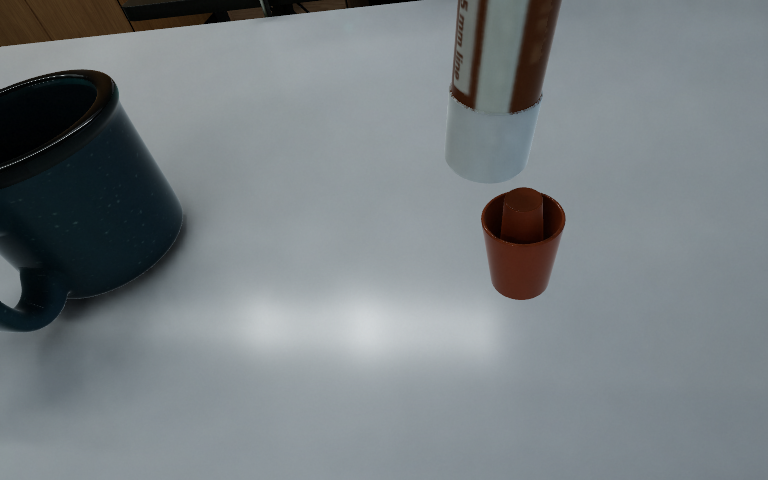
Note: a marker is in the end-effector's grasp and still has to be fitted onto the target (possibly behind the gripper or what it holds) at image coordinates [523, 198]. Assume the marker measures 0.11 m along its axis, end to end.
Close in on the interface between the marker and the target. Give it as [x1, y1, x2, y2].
[340, 20, 620, 300]
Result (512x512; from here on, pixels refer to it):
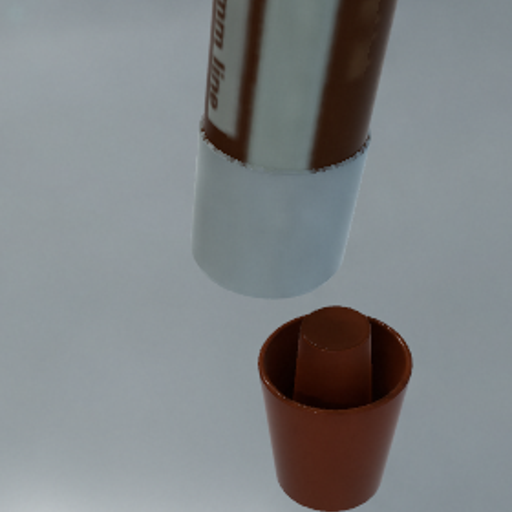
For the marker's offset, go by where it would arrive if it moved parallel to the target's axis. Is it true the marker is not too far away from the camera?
No
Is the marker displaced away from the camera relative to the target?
Yes
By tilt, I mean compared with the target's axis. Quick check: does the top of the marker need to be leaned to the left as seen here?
Yes.
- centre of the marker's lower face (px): (265, 254)
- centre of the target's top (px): (335, 327)
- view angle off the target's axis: 47.7°
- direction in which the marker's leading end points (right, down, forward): [0.03, 0.68, 0.73]
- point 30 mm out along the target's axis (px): (344, 102)
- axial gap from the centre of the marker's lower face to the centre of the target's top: 10.0 mm
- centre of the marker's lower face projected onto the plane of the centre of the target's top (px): (267, 317)
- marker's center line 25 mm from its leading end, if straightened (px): (259, 52)
